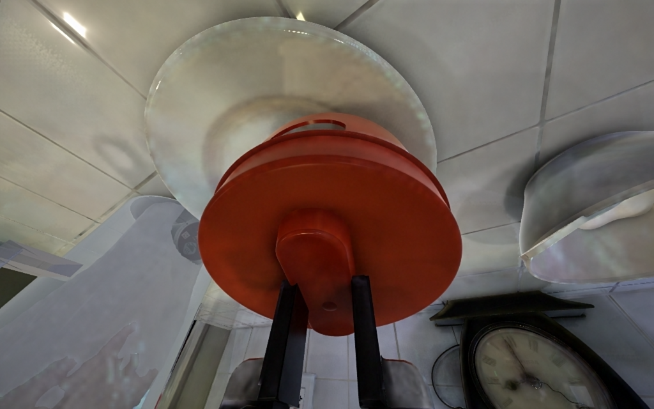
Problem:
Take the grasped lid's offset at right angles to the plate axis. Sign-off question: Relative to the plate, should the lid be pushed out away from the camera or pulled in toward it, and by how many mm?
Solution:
Out away from the camera, 14.2 mm

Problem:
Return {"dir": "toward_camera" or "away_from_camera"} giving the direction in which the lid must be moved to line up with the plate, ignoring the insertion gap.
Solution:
{"dir": "away_from_camera"}

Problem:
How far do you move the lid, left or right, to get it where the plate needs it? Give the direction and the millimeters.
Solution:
27.7 mm left

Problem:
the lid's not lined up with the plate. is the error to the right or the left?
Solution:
to the right

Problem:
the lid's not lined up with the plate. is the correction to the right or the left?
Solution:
to the left

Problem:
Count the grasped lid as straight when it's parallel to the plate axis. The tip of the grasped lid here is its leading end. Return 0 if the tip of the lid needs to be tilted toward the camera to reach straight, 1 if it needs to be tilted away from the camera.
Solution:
0
